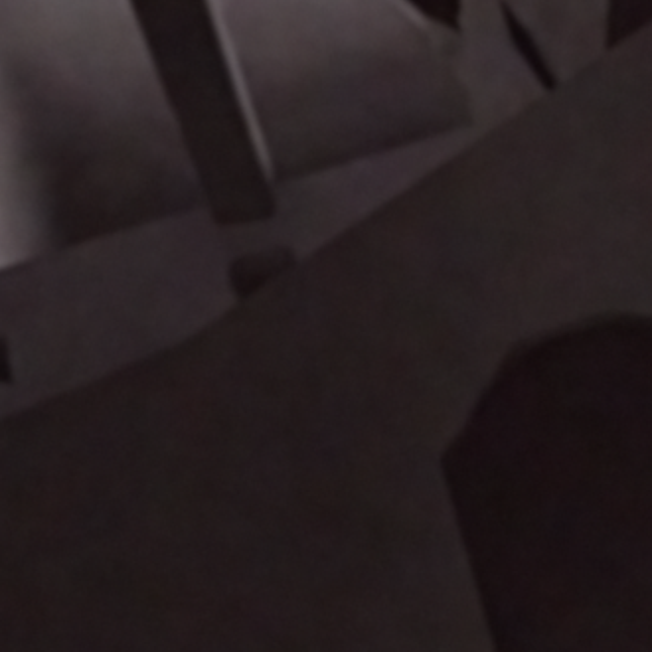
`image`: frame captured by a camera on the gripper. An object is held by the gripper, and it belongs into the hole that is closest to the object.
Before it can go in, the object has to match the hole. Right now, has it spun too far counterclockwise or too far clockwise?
clockwise
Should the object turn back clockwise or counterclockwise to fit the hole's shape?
counterclockwise
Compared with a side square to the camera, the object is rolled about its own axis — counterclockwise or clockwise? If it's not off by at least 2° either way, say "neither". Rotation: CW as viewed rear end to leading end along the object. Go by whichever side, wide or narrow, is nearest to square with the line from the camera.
clockwise
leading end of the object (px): (244, 202)
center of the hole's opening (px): (265, 280)
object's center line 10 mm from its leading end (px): (222, 139)
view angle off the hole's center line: 29°
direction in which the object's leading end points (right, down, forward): [0.19, 0.61, 0.77]
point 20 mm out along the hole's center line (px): (223, 161)
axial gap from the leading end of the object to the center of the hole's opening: 13 mm
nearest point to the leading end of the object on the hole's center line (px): (238, 204)
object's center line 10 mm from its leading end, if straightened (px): (222, 138)
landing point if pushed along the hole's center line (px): (271, 279)
